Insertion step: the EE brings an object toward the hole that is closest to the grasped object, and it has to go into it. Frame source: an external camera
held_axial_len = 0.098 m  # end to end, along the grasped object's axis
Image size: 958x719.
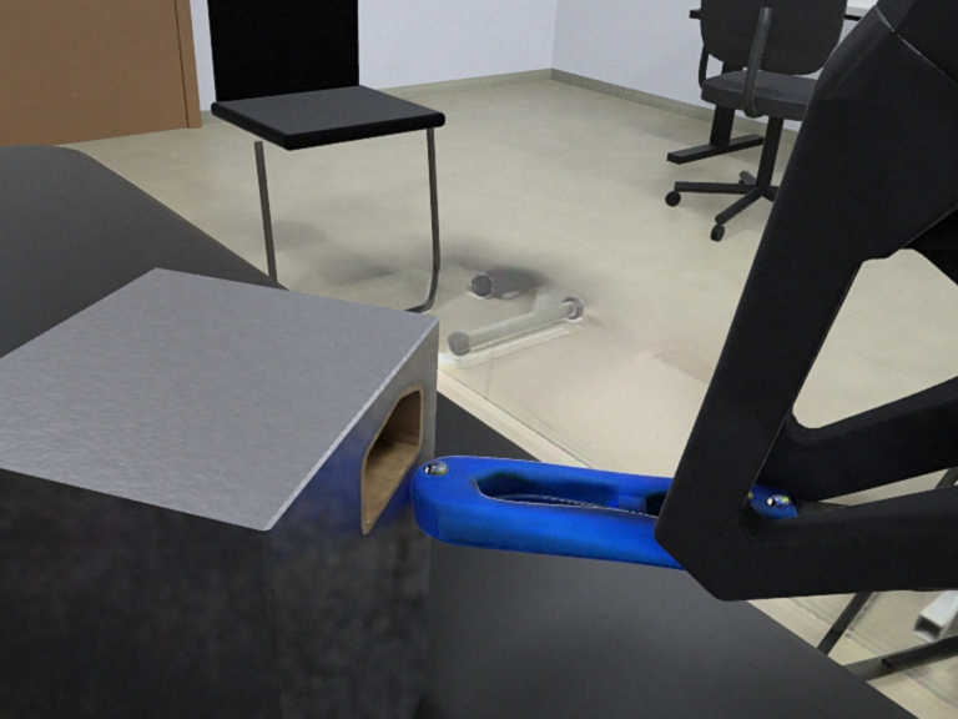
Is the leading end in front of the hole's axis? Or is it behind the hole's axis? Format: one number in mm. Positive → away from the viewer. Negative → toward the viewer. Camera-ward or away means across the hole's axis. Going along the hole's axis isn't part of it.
+13.9
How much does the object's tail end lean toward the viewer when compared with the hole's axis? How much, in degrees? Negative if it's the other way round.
+4
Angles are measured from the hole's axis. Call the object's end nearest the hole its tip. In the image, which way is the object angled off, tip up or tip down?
Tip down
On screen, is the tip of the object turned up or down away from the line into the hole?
down
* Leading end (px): (413,491)
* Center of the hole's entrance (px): (395,447)
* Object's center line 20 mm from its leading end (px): (526,503)
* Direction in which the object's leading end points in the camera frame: [-0.96, -0.06, 0.27]
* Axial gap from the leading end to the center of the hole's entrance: 0.9 mm
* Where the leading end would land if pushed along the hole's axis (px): (409,490)
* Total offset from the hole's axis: 15.3 mm
